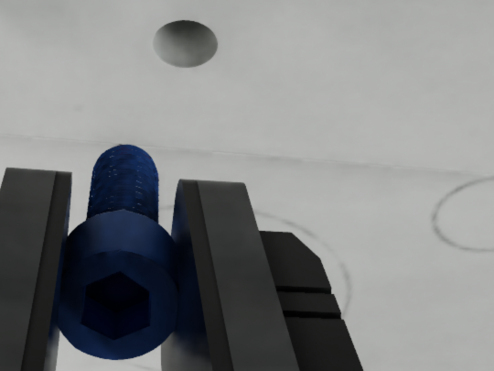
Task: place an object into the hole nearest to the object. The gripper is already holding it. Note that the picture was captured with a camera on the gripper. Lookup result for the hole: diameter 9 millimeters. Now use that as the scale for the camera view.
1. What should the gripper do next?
Swing the object's back end 24° away from the camera, pivoting on its leading end. Move the object 6.8 mm right. Then guide it straight in.
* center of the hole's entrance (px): (184, 45)
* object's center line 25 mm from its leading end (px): (117, 288)
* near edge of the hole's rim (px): (186, 21)
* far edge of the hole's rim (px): (183, 67)
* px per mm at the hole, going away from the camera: 5.2
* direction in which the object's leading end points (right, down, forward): [-0.04, -0.31, 0.95]
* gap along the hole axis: 23.7 mm
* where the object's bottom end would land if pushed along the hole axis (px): (136, 42)
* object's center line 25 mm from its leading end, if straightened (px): (110, 360)
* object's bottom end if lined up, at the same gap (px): (180, 176)
